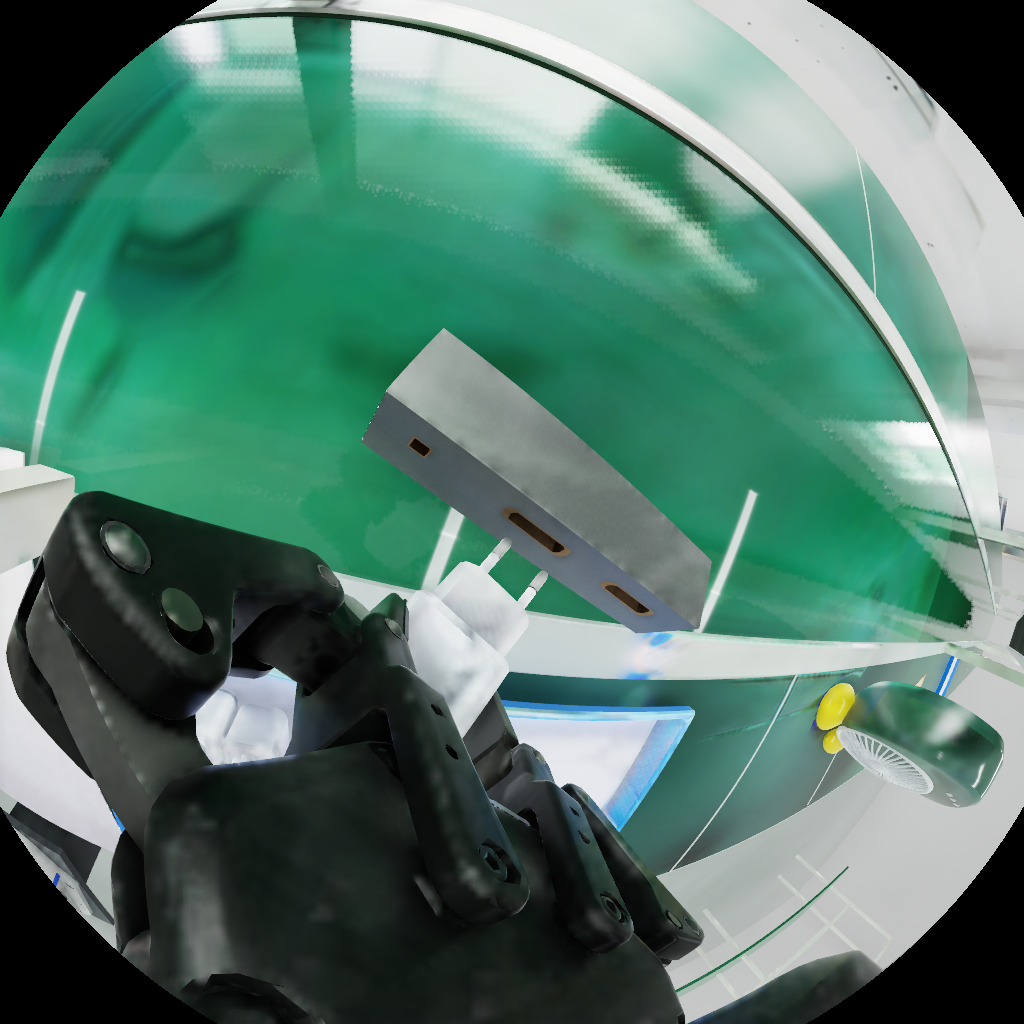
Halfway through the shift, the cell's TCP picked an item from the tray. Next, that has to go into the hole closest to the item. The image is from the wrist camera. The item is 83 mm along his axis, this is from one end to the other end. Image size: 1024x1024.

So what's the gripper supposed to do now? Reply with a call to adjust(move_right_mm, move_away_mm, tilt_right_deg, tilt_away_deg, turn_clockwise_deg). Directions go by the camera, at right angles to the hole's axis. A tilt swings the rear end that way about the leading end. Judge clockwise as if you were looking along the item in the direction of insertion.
adjust(-0.4, -0.3, 14, 6, 0)
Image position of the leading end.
(527, 556)
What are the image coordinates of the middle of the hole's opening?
(536, 533)
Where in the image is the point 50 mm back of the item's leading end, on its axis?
(442, 658)
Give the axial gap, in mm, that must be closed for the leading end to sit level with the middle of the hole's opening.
10 mm
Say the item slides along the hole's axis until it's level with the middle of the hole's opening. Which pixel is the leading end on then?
(537, 533)
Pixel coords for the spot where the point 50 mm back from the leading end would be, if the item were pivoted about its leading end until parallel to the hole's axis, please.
(472, 679)
